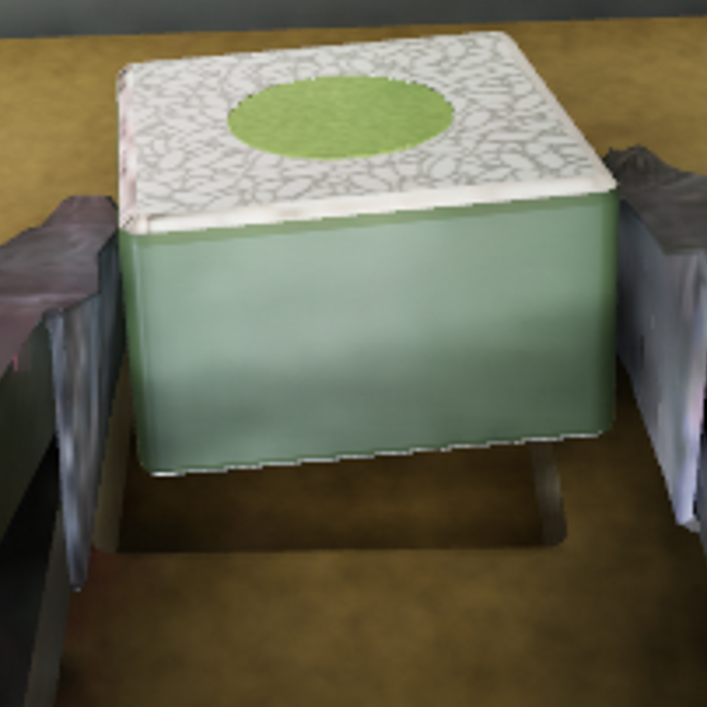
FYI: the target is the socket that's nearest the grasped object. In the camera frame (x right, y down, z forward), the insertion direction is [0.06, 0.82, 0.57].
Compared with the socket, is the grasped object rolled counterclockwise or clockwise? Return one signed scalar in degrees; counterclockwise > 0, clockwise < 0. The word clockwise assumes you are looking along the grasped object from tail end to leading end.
7
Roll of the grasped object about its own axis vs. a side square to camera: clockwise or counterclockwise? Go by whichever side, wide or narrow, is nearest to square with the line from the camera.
counterclockwise
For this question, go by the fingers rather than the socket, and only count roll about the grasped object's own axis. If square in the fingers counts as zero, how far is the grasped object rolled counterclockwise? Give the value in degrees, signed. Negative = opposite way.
5
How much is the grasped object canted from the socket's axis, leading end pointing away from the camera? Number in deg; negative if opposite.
-12
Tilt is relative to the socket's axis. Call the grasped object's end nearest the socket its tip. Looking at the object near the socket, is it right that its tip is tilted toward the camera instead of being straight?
Yes
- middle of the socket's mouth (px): (323, 381)
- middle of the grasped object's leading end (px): (348, 335)
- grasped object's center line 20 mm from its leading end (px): (342, 129)
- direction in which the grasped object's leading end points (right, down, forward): [0.05, 0.92, 0.39]
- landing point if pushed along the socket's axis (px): (350, 380)
